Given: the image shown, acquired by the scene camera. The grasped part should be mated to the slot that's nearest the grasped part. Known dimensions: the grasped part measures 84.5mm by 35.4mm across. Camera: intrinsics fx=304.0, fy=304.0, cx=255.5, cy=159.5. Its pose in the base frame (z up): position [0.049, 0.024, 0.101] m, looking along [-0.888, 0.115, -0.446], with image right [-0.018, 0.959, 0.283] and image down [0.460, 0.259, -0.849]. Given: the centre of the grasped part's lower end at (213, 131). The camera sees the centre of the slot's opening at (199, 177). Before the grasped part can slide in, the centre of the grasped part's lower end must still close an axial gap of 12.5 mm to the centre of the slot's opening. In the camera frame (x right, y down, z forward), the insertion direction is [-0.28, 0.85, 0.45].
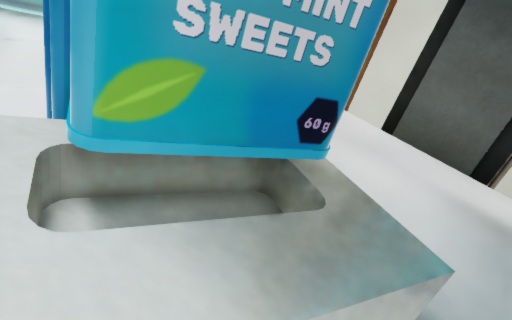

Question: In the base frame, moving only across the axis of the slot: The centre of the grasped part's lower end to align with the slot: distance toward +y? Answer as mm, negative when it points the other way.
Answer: 0.1

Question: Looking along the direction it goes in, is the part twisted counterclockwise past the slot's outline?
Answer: No.

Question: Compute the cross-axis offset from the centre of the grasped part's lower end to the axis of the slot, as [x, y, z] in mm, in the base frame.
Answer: [11.2, 0.1, 0.0]

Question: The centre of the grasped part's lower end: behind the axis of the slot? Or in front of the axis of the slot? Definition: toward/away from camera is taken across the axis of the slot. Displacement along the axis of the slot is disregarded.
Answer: Behind

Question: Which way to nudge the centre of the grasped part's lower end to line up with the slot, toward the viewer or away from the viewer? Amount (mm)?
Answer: 11.2 mm toward

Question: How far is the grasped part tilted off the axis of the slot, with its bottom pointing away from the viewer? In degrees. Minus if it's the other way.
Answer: -1

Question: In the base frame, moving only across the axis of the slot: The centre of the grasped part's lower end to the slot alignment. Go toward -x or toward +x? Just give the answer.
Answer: +x

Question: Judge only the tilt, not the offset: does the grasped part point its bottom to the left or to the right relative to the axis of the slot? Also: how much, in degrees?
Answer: 1° right

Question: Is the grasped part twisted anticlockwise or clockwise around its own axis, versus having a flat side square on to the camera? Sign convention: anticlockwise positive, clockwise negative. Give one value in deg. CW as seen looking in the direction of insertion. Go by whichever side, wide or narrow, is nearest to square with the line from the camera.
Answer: 23

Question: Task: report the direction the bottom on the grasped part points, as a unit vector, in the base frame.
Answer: [0.02, 0.02, -1.00]

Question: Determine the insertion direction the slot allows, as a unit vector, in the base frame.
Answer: [0.00, 0.00, -1.00]

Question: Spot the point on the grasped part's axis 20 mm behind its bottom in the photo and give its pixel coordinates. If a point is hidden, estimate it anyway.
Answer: (226, 73)

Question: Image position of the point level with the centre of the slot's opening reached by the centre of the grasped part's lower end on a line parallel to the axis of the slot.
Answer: (205, 162)
